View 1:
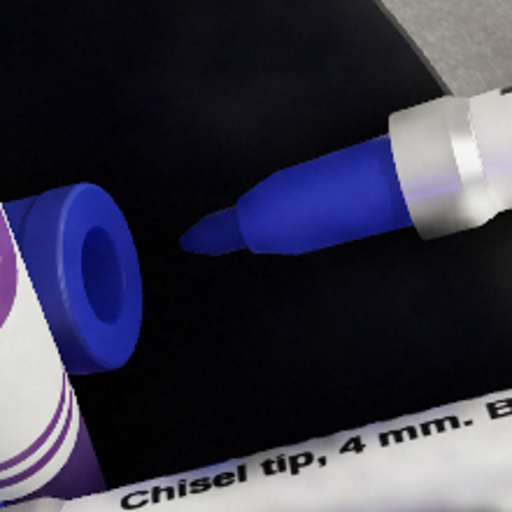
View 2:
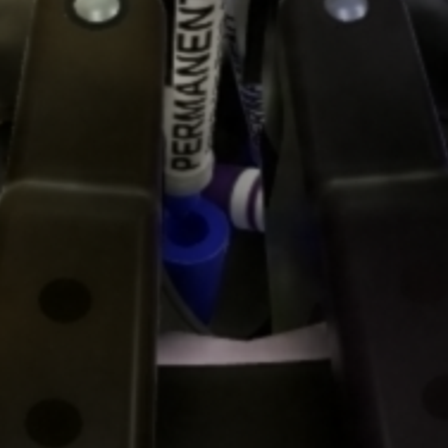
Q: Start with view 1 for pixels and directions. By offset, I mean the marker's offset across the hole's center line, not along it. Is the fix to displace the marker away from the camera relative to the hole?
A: No
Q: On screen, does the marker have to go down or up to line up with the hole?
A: Down
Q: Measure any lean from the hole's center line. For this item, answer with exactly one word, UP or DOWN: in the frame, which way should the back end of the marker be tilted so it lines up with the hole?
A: DOWN
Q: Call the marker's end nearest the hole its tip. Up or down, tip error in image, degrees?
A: Down 5.7°
